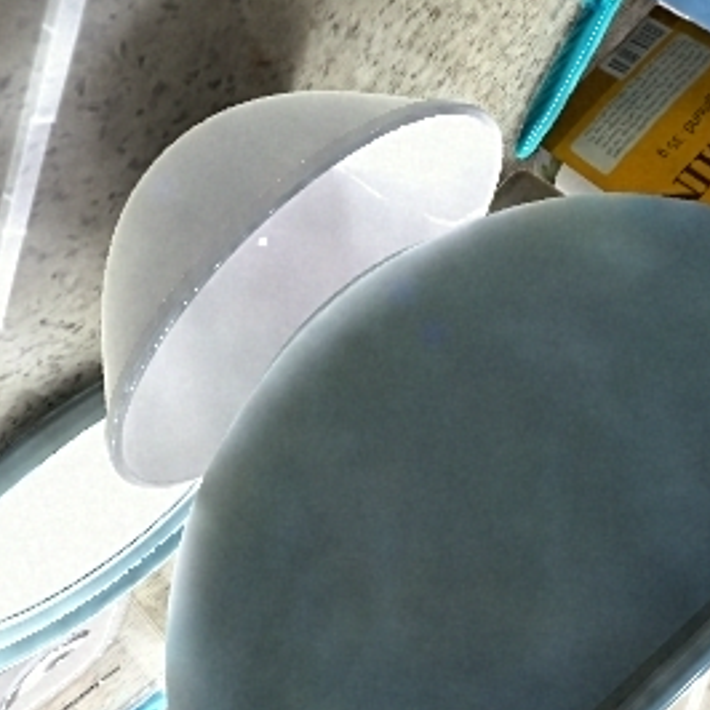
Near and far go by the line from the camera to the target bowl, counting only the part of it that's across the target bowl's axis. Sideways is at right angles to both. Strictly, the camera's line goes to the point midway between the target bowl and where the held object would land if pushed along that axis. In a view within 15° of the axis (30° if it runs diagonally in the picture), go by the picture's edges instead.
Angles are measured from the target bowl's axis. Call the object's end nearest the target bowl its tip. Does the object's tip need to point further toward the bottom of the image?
Yes
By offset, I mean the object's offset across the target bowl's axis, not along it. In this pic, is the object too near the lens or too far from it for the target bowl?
Too near
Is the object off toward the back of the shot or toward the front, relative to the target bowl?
Toward the front
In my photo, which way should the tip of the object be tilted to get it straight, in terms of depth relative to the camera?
Toward the camera
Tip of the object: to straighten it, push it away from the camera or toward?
Toward
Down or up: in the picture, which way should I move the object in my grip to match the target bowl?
down
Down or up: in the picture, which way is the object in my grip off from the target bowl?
up
